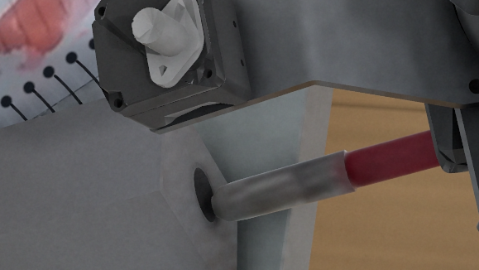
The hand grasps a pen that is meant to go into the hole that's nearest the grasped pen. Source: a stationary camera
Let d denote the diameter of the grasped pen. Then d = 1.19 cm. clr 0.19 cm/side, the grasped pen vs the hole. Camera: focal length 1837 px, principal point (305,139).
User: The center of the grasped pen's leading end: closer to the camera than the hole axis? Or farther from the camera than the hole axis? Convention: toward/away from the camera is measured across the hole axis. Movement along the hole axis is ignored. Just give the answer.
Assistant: Farther

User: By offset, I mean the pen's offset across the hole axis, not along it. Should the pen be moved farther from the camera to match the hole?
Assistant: No

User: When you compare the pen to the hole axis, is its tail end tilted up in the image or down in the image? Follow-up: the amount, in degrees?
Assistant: 0 deg

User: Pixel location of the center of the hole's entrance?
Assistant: (204,194)

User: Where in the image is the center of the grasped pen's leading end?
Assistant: (213,207)

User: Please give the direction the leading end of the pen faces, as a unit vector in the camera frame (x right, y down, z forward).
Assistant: [-0.94, 0.26, 0.23]

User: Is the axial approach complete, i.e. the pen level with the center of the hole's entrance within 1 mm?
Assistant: Yes

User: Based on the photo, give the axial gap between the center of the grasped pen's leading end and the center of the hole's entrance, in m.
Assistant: 0.001

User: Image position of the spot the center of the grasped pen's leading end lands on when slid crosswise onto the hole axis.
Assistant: (207,194)
